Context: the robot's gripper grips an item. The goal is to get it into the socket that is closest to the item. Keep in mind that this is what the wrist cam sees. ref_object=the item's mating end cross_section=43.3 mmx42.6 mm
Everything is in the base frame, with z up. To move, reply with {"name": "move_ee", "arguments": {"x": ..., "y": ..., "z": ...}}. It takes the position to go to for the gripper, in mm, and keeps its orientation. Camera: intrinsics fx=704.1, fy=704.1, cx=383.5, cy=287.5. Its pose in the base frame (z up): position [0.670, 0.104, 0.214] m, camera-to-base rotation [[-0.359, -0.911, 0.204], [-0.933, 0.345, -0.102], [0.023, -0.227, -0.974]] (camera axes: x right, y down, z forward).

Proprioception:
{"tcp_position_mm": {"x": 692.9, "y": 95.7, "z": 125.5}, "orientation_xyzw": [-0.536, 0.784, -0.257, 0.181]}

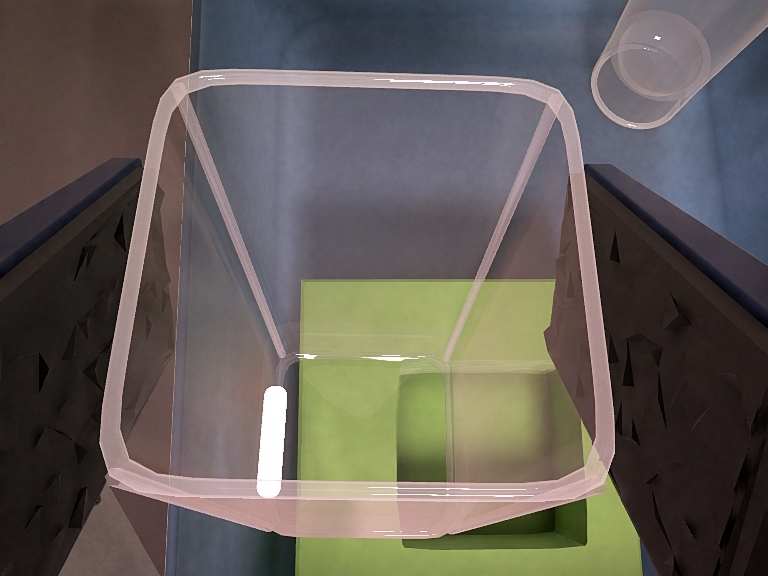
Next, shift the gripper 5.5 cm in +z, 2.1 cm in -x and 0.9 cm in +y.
{"name": "move_ee", "arguments": {"x": 671.9, "y": 104.7, "z": 180.5}}
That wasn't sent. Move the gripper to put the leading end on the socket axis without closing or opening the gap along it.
{"name": "move_ee", "arguments": {"x": 679.9, "y": 68.3, "z": 125.5}}
